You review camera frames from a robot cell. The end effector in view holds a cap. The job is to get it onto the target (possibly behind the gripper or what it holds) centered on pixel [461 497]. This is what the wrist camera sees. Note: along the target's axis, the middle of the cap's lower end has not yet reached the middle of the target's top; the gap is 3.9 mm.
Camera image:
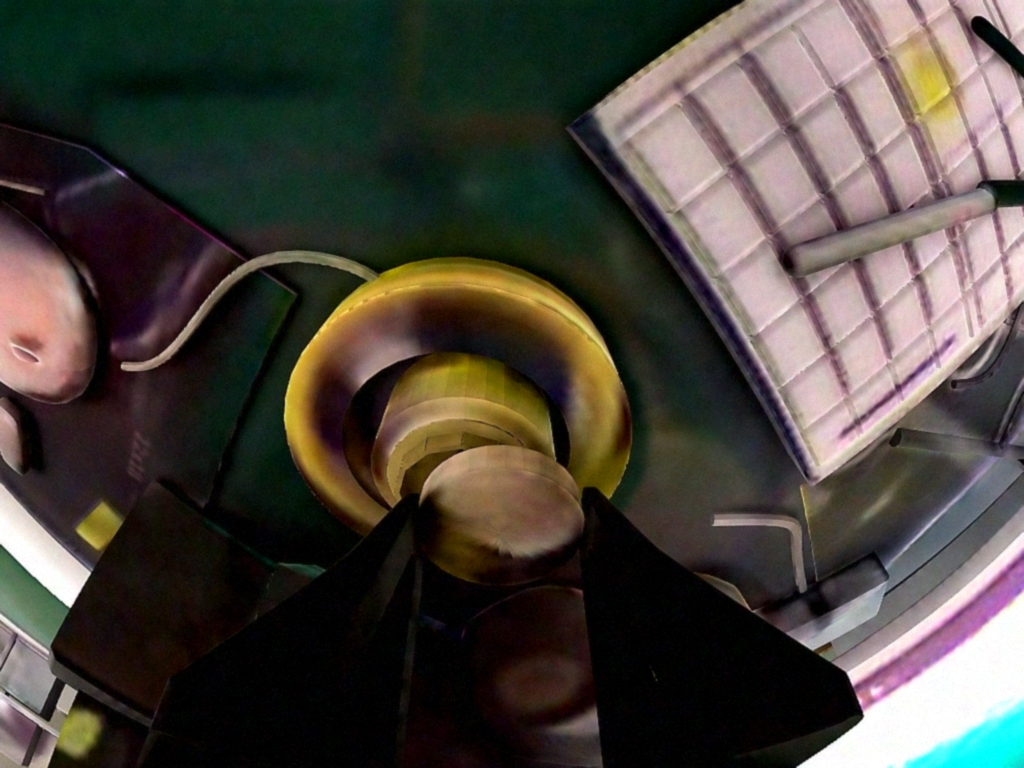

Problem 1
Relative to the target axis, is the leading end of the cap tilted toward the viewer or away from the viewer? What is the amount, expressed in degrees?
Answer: away, 3°
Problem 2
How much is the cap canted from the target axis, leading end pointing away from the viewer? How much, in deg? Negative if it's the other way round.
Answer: +3
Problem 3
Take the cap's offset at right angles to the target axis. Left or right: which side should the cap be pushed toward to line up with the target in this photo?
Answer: left
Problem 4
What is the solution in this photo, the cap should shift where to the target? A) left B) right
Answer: A
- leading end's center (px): [500, 510]
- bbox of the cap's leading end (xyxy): [419, 444, 580, 561]
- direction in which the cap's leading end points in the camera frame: [-0.02, -0.47, 0.88]
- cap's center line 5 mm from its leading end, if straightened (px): [500, 524]
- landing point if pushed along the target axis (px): [500, 498]
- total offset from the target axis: 0.0100 m
